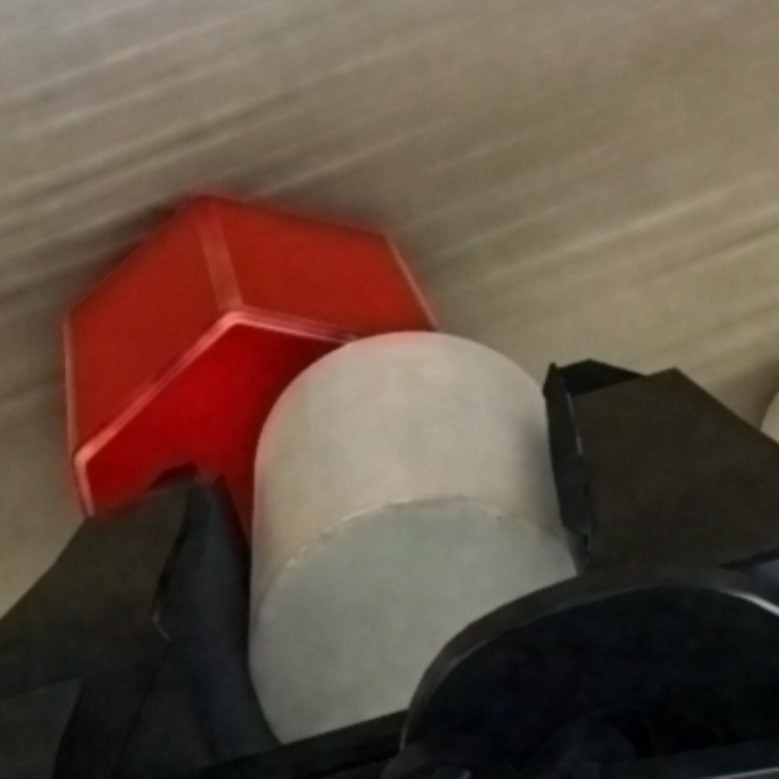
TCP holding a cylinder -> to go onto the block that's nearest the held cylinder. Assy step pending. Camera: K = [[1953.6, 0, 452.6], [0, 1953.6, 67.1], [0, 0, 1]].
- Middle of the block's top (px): (287, 508)
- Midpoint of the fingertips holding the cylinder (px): (420, 537)
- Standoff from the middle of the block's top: 0.0052 m
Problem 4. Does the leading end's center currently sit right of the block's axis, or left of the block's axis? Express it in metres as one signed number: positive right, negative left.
0.0124
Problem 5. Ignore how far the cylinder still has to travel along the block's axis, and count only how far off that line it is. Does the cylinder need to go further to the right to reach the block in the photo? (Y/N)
N
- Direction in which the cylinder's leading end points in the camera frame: [-0.07, -0.33, 0.94]
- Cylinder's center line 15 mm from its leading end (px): (420, 559)
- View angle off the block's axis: 26 deg
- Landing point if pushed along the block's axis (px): (403, 445)
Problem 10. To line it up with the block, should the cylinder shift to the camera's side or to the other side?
the other side
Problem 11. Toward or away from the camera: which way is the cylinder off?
Toward the camera
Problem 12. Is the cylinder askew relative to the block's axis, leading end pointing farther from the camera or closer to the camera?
Closer
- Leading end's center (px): (412, 467)
